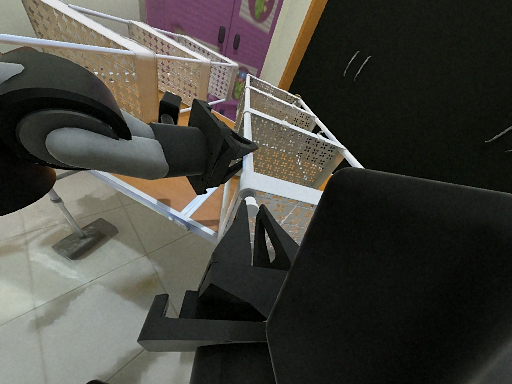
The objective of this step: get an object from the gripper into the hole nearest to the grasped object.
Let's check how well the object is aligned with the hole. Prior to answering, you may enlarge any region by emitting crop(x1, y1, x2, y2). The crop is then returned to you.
crop(200, 150, 300, 250)
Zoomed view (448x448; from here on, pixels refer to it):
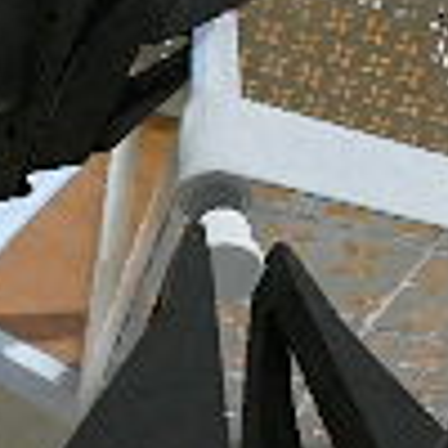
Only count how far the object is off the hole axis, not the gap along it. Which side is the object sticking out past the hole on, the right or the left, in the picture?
right
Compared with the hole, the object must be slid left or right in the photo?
Left
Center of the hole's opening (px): (215, 201)
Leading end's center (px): (222, 227)
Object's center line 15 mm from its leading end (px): (223, 271)
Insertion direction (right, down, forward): [-0.04, -0.70, 0.72]
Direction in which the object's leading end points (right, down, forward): [-0.05, -0.60, 0.80]
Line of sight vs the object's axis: 40.4 degrees
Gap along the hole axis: 9 mm
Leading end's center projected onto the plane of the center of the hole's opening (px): (222, 203)
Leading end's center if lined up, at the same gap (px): (215, 226)
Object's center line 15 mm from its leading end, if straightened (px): (222, 276)
